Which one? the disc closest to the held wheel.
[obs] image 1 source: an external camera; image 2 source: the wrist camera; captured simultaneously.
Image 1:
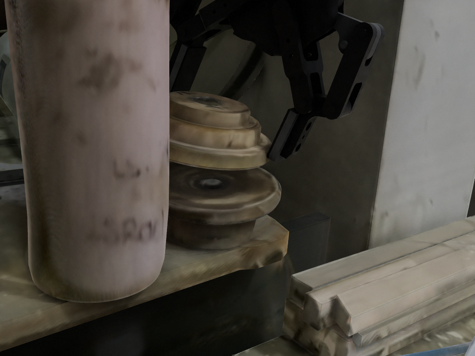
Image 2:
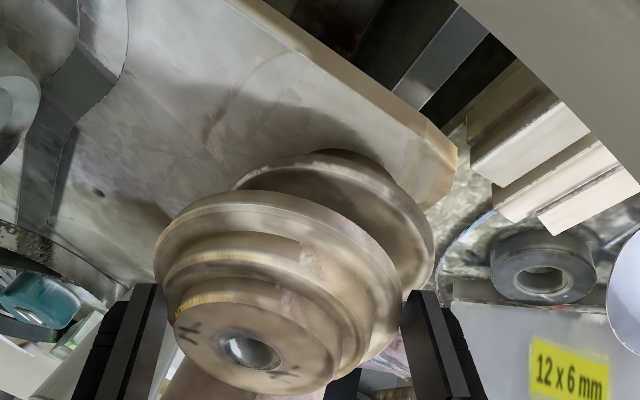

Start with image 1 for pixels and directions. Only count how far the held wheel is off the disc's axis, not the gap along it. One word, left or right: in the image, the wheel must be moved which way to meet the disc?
right
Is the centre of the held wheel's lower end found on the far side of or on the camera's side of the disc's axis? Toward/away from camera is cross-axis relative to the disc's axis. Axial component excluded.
Far side
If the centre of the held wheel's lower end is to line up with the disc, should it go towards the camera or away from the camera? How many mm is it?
Towards, 7.0 mm
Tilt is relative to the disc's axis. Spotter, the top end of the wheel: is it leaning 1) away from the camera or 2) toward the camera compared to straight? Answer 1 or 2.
1
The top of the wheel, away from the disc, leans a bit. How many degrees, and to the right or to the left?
6° to the right
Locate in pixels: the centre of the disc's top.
(213, 181)
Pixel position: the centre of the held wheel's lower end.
(201, 146)
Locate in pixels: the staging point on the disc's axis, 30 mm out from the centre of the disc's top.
(215, 139)
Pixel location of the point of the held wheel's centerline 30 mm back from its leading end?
(208, 104)
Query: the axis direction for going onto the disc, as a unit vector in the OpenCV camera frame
[-0.06, 0.93, 0.37]
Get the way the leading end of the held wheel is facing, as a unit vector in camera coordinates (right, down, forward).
[-0.17, 0.93, 0.32]
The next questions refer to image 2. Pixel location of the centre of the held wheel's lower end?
(280, 283)
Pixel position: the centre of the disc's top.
(322, 251)
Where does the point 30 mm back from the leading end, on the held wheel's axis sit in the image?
(256, 351)
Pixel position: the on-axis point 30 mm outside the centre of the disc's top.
(301, 309)
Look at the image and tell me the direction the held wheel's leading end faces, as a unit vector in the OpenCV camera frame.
[0.19, -0.61, 0.77]
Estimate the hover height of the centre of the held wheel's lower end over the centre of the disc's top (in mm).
22.3 mm
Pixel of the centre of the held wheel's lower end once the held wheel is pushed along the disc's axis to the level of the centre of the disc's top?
(297, 242)
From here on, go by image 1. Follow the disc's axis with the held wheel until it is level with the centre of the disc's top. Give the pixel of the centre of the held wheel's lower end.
(200, 176)
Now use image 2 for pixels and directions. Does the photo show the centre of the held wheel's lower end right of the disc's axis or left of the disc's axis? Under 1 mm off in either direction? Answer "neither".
Left
